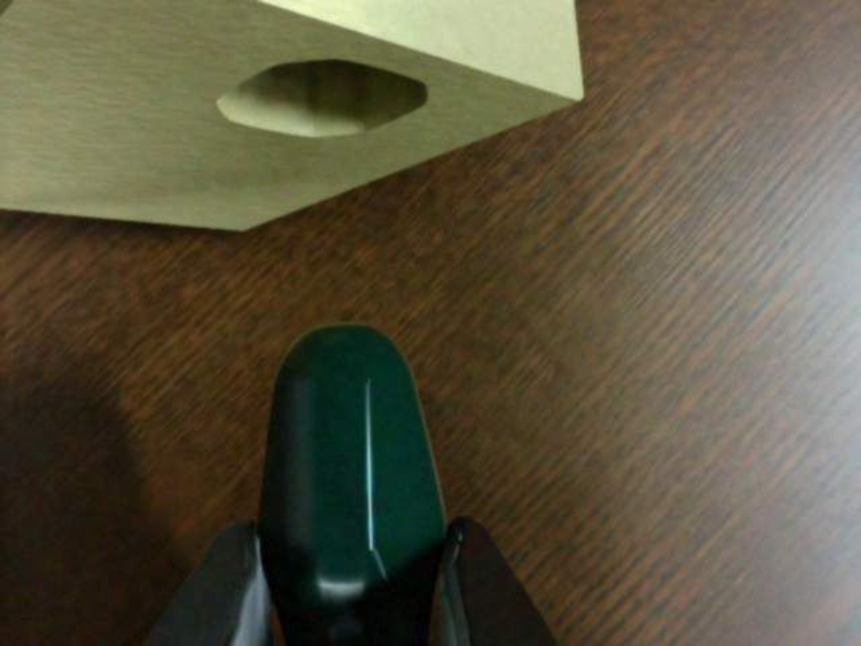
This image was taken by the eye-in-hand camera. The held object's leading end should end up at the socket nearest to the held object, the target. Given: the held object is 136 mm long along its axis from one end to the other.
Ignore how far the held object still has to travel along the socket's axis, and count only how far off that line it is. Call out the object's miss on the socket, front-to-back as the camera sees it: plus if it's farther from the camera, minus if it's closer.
+4.5 mm
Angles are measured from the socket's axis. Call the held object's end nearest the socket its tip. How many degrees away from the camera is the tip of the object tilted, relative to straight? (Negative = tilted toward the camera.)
-5°
